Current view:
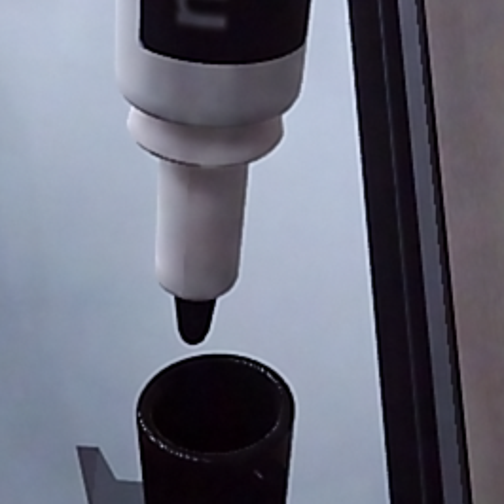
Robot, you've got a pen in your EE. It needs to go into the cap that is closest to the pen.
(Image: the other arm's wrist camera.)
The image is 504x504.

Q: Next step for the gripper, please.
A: Tilt the pen's rear end 3.0° left, pivoting on its leading end. Move the pen 2.1 mm right and 4.9 mm to the near side. Then slide it straight in.
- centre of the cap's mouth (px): [216, 403]
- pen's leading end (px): [192, 342]
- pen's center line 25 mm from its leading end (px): [207, 102]
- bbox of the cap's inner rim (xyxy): [150, 360, 280, 451]
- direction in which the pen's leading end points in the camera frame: [-0.11, 0.86, 0.50]
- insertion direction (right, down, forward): [-0.06, 0.86, 0.50]
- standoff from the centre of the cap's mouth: 3.0 mm
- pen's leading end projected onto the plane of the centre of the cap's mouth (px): [192, 367]
